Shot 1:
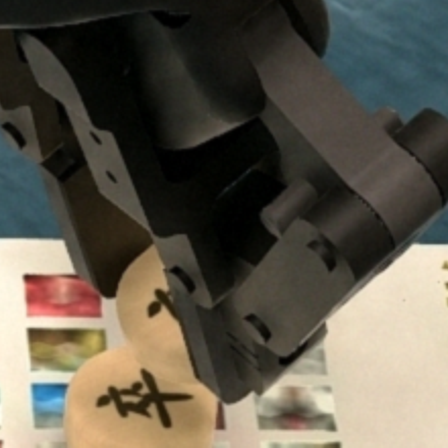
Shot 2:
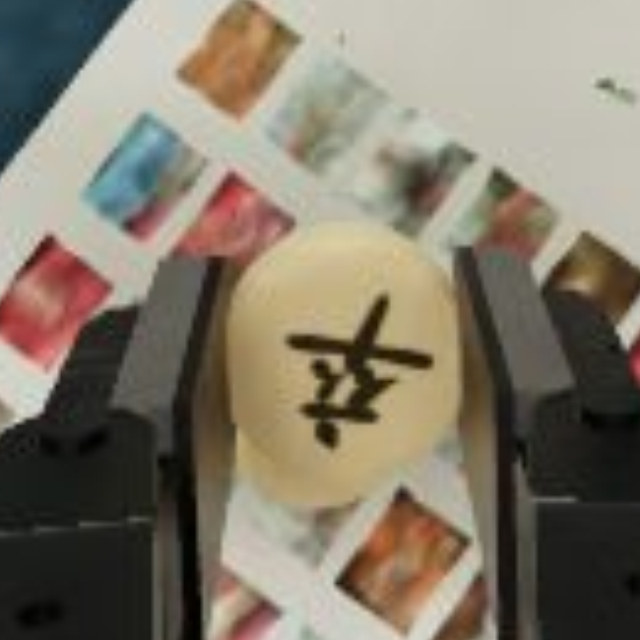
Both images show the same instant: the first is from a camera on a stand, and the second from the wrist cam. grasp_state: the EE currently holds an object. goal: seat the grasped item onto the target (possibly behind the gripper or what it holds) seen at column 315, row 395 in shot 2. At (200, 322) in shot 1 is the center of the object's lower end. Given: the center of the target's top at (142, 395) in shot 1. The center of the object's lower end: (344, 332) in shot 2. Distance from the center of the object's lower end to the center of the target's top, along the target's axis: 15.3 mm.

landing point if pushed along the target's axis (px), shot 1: (192, 386)
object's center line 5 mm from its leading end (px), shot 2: (344, 351)
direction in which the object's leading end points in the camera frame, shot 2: [-0.04, -0.13, 0.99]
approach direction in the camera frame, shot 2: [-0.02, 0.17, 0.99]
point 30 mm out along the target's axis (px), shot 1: (155, 268)
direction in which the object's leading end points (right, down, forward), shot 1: [0.09, 0.57, 0.81]
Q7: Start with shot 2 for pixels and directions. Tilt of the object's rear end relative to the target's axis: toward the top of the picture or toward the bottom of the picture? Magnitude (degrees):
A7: 17 deg down
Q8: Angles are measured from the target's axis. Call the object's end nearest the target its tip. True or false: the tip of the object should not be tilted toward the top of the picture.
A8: True
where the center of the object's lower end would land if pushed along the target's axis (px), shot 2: (345, 322)
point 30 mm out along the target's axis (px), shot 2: (306, 432)
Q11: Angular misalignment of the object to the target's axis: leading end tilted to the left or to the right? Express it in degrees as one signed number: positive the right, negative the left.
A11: -1
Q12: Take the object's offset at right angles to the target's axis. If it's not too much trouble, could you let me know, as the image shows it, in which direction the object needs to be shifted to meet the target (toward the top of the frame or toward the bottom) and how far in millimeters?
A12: Toward the bottom of the frame, 8.2 mm
